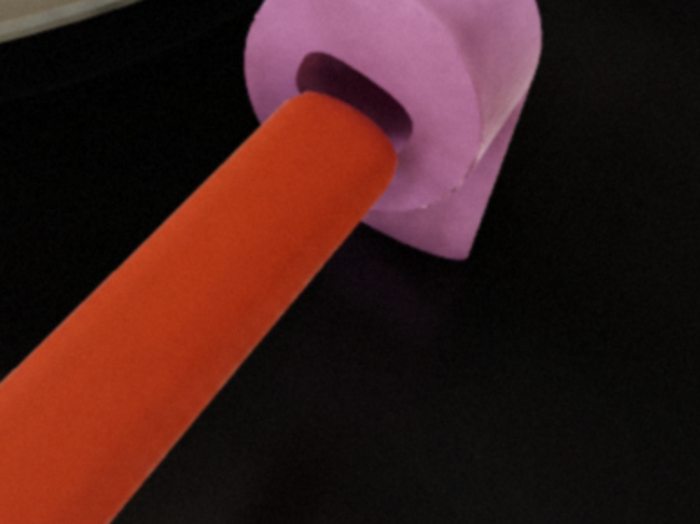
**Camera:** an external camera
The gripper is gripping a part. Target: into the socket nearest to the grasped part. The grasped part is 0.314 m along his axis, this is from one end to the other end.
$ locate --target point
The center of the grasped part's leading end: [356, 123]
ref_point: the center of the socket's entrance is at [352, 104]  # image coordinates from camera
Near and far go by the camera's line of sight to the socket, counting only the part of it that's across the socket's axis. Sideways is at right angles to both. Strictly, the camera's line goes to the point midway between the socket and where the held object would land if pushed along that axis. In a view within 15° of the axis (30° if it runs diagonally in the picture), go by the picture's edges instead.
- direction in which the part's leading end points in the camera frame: [0.54, -0.57, 0.62]
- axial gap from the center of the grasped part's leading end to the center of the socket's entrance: 2.8 mm
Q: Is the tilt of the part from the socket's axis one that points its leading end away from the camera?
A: no
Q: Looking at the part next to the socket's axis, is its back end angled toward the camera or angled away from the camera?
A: away
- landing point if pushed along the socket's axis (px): [366, 112]
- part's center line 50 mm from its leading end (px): [70, 434]
